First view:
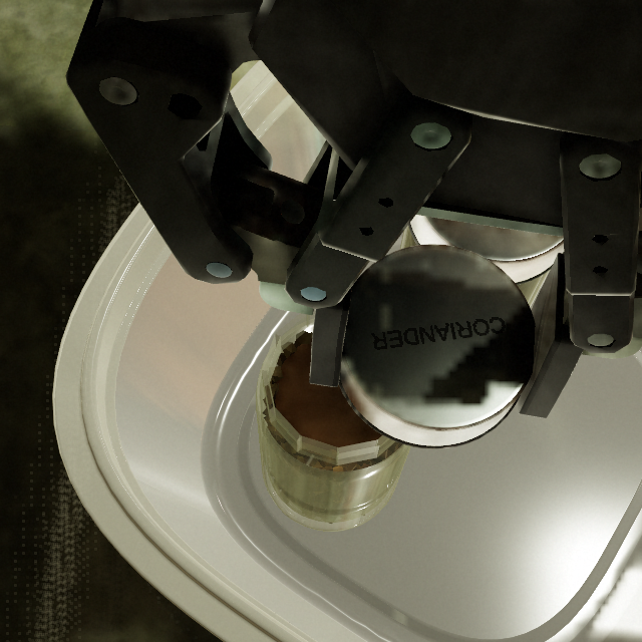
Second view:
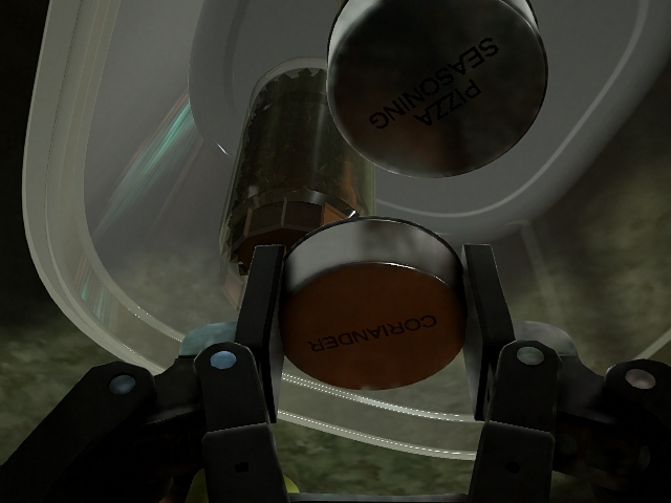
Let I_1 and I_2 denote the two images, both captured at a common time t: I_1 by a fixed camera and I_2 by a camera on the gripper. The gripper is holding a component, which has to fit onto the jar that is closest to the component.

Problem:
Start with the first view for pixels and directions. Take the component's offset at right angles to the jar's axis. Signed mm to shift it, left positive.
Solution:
18.6 mm
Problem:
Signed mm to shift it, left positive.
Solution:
18.6 mm
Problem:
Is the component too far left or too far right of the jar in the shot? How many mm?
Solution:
Right, 18.6 mm
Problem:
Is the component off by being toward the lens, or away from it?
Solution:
Away from the lens, 7.1 mm.
